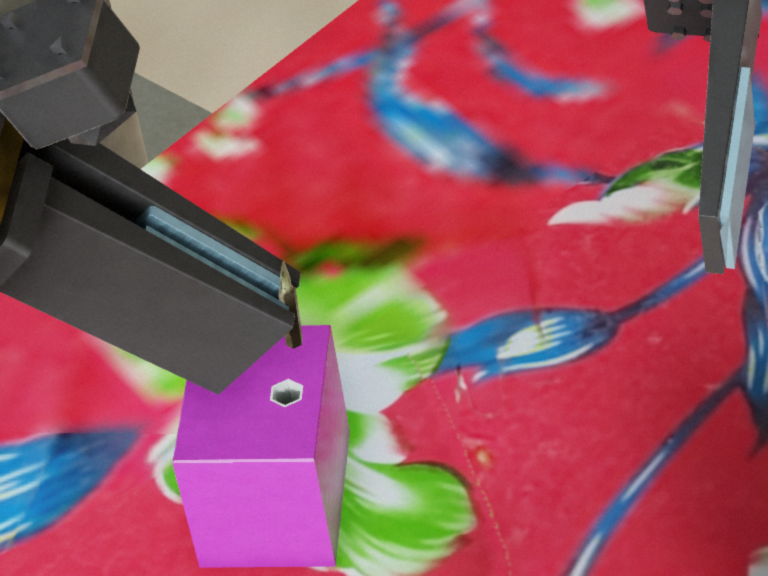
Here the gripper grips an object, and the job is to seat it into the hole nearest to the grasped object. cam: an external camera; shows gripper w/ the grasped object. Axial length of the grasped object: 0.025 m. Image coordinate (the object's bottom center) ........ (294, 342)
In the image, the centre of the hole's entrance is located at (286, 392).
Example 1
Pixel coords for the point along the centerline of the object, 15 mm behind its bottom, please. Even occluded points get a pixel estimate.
(287, 296)
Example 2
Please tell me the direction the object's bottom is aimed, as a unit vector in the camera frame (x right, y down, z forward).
[0.08, 0.70, 0.71]
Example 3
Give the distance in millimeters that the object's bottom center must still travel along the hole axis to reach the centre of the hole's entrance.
17.3 mm
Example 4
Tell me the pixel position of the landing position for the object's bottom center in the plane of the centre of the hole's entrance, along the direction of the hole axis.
(304, 392)
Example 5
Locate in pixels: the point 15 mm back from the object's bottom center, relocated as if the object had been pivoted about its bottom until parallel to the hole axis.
(285, 297)
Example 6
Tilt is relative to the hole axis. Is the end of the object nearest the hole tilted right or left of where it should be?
left
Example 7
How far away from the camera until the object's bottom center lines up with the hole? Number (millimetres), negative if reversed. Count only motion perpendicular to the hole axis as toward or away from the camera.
0.9
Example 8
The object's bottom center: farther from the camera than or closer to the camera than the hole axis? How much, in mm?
0.9 mm closer
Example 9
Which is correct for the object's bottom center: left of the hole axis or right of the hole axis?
Right
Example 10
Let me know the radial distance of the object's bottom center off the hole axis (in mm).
4.2
